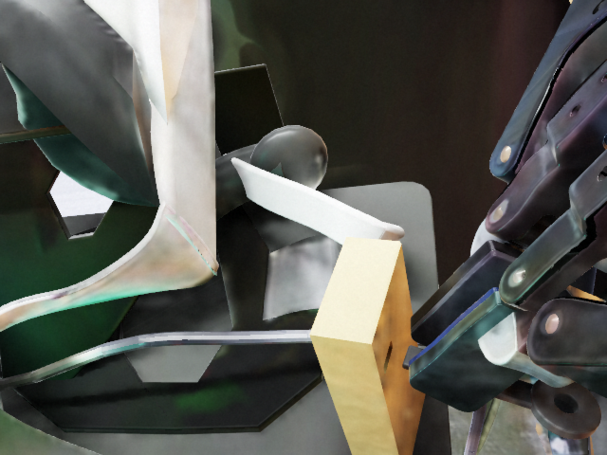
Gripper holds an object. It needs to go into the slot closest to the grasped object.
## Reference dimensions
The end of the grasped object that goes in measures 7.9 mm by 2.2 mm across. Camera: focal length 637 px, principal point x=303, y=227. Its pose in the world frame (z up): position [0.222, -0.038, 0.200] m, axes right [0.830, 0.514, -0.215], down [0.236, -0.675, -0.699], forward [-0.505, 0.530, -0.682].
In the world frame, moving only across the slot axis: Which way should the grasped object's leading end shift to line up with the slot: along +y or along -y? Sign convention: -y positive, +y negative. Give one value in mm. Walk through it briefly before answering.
Move down in the image ≈ 1.0 mm, along [0.19, -0.83, -0.53]
Move farther from the camera ≈ -2.7 mm, along [-0.12, 0.51, -0.85]
y: 1.0 × -0.83 + -2.7 × 0.51 = -2.2 mm
So: 2.2
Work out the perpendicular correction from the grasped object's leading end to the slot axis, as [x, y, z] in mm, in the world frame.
[0.5, -2.2, 1.7]
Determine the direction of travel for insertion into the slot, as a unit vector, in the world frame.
[-0.97, -0.23, 0.00]
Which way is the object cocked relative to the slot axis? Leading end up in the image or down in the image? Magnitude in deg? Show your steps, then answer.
Leading end at x=405, y=355
50 mm back along its center line: x=589, y=414
If it were straight, that would be at x=599, y=385
The difference has a component of 31.1 px down in the image
At about 3.95 px/mm, that's 31.1 / 3.95 = 7.9 mm
Its back end leans asin(7.9 / 50) = 9° that way, so its leading end points up in the image
So: 9° up
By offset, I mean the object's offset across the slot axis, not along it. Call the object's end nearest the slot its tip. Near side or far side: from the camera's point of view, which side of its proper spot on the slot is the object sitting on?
Far side
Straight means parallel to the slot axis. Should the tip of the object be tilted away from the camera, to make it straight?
Yes
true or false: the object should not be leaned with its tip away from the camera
false
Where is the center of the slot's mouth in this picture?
x=388, y=357
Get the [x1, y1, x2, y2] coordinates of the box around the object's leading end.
[401, 343, 409, 368]
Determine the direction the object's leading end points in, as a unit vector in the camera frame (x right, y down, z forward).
[-0.94, -0.27, 0.23]
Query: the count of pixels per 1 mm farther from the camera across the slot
0.8
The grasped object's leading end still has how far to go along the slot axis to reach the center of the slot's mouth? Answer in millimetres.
4.2 mm
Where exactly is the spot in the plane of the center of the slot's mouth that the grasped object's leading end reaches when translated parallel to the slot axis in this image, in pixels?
x=390, y=353
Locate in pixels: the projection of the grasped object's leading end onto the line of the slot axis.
x=402, y=359
